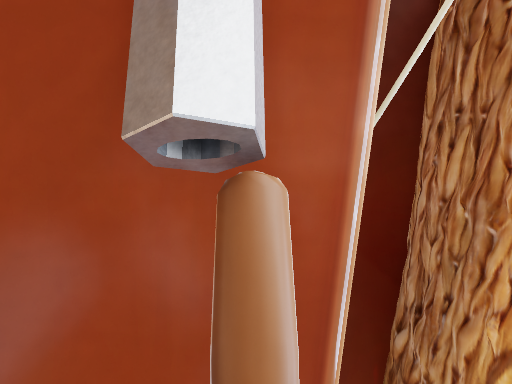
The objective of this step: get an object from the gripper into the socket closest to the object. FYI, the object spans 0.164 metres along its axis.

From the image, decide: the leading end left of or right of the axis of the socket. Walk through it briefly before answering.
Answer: Leading end at x=251, y=177, socket at x=198, y=149
Gap along the axis ≈ 4.3 mm
Pushed straight in, it lands at x=251, y=160
Its miss has a component of 53.4 px right
Scale that way ≈ 4.36 px/mm
Offset = 53.4 / 4.36 = 12.2 mm
Final answer: Right

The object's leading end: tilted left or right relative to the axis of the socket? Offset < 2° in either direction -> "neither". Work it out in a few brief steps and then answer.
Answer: Leading end at x=251, y=177
30 mm back along its center line: x=253, y=311
If it were straight, that would be at x=253, y=311
The difference has a component of 0.4 px left
At about 4.68 px/mm, that's 0.4 / 4.68 = 0.1 mm
Its rear end leans asin(0.1 / 30) = 0° that way
Final answer: neither

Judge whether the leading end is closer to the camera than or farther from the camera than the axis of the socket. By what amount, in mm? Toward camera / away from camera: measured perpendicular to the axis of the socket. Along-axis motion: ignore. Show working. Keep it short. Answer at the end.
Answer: Leading end at x=251, y=177, socket at x=198, y=149
Gap along the axis ≈ 4.3 mm
Pushed straight in, it lands at x=251, y=160
Its miss has a component of 10.1 px farther from the camera
Scale that way ≈ 1.65 px/mm
Offset = 10.1 / 1.65 = 6.1 mm
Final answer: Farther, 6.1 mm

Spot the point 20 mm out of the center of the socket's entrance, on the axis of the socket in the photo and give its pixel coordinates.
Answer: x=195, y=239

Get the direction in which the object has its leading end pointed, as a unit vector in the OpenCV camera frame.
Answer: [-0.01, -0.96, 0.29]

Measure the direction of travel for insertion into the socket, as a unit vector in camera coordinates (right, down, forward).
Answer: [-0.01, -0.96, 0.29]

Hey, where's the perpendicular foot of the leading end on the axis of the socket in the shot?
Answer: x=197, y=168

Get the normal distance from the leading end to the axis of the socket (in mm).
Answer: 13.7 mm
